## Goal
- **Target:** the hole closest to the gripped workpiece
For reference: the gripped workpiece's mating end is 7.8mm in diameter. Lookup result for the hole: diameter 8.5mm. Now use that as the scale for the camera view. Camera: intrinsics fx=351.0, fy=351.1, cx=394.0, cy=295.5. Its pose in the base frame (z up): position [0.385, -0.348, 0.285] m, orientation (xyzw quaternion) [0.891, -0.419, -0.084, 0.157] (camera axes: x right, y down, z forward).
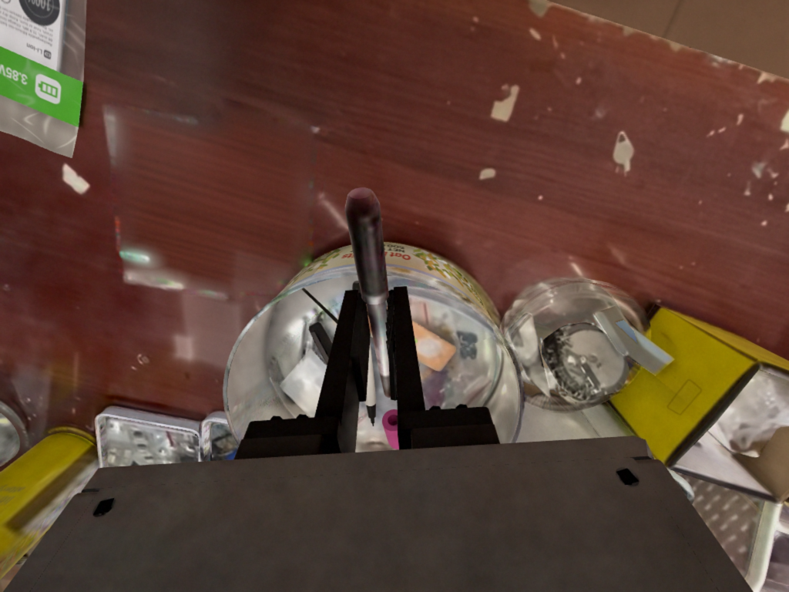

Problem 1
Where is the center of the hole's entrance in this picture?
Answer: (393, 420)
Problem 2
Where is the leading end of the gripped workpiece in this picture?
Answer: (389, 393)
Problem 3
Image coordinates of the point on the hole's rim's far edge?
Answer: (392, 414)
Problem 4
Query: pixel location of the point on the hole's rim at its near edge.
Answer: (394, 425)
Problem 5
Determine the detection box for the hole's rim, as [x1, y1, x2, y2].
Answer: [387, 414, 399, 425]
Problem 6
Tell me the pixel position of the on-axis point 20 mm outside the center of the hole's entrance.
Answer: (389, 407)
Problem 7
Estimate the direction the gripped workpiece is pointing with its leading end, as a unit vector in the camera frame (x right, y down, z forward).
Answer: [0.07, 0.71, 0.70]
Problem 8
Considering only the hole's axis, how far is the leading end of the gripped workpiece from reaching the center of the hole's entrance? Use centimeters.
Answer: 4.08 cm
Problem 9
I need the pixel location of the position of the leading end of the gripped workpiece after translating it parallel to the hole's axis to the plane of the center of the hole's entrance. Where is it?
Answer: (396, 421)
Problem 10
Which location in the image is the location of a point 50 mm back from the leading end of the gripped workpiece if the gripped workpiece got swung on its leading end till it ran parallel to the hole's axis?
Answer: (378, 347)
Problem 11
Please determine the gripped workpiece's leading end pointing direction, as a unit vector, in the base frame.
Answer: [-0.67, -0.63, -0.41]
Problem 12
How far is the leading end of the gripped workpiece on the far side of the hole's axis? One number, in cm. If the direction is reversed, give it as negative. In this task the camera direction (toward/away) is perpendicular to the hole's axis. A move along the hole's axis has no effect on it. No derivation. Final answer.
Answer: -0.18
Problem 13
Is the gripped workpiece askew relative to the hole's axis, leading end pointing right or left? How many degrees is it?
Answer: Left, 3°
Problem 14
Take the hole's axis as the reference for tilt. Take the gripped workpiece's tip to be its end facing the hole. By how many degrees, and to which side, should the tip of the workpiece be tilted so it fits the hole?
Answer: 3° to the right
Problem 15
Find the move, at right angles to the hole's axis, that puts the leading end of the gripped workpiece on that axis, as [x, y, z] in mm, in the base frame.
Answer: [-1.4, 2.1, -1.2]
